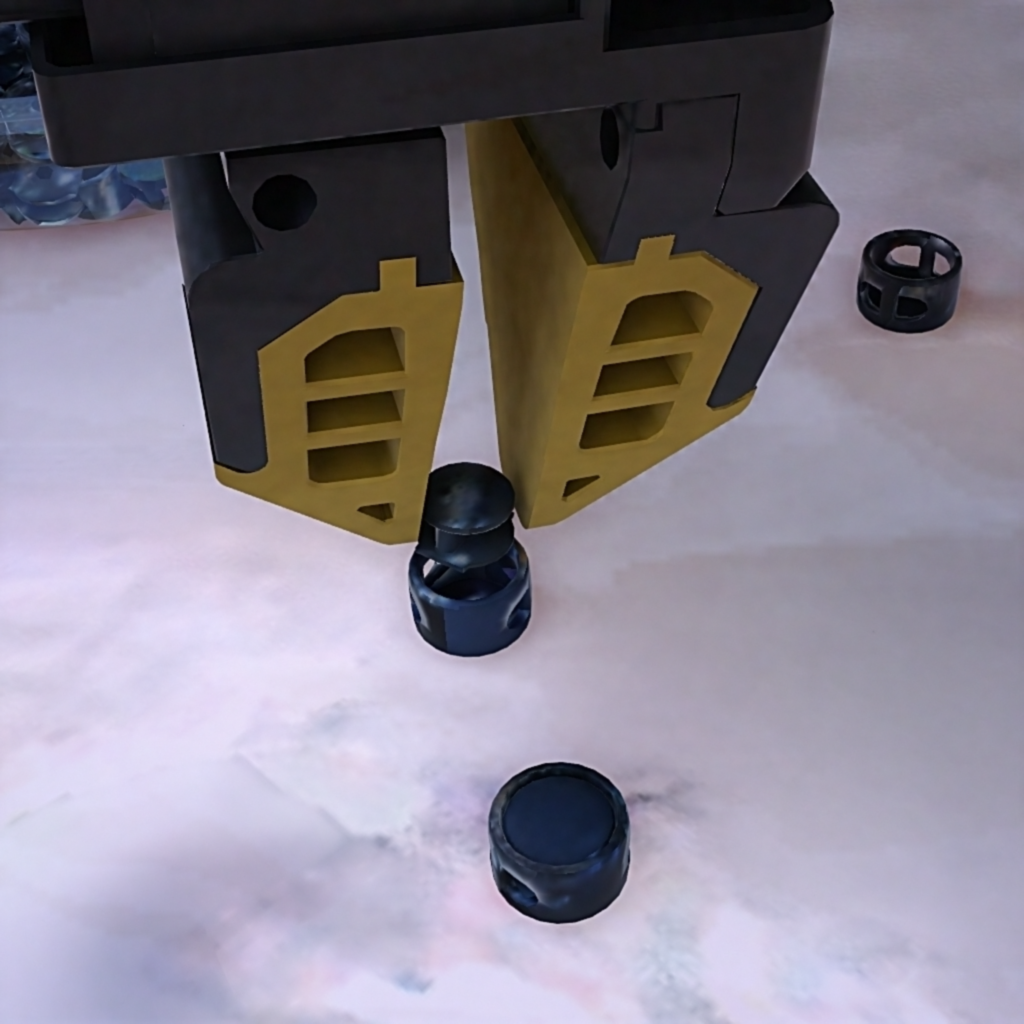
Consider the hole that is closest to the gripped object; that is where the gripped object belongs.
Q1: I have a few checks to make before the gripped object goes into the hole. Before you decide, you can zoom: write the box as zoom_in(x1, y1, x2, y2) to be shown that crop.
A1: zoom_in(350, 420, 560, 630)
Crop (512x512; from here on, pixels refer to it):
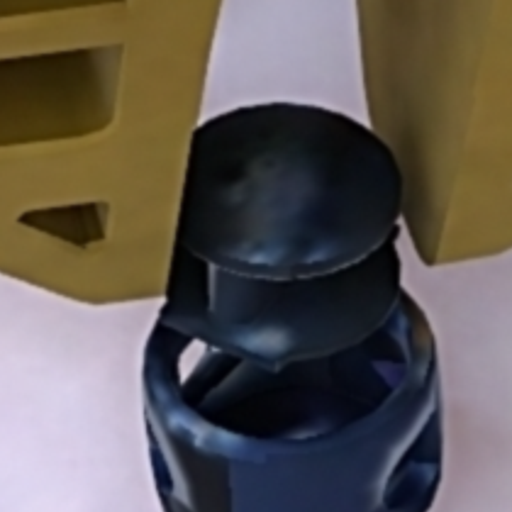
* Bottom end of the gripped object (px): (281, 281)
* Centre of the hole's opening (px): (288, 348)
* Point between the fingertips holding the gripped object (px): (260, 198)
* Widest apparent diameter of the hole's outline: 241 px
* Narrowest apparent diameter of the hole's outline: 169 px
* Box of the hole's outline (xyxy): [168, 265, 409, 436]
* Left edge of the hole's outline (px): (166, 359)
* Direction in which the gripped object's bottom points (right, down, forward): [-0.02, 0.74, 0.67]
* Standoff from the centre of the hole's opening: 2 mm
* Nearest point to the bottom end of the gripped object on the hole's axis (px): (285, 319)
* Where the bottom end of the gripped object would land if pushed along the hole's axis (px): (283, 309)
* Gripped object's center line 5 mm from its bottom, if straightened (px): (275, 214)
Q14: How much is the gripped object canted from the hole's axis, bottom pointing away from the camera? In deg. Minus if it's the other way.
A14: -1
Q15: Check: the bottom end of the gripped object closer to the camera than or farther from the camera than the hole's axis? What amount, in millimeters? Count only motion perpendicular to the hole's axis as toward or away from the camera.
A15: 3 mm farther
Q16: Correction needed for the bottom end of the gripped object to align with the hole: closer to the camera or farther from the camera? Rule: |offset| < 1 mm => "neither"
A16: Closer
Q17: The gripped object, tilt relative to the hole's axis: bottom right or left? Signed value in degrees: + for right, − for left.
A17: -4
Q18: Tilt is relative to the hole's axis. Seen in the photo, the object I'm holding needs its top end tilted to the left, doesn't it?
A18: Yes
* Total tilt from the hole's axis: 4°
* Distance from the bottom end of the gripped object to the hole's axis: 3 mm
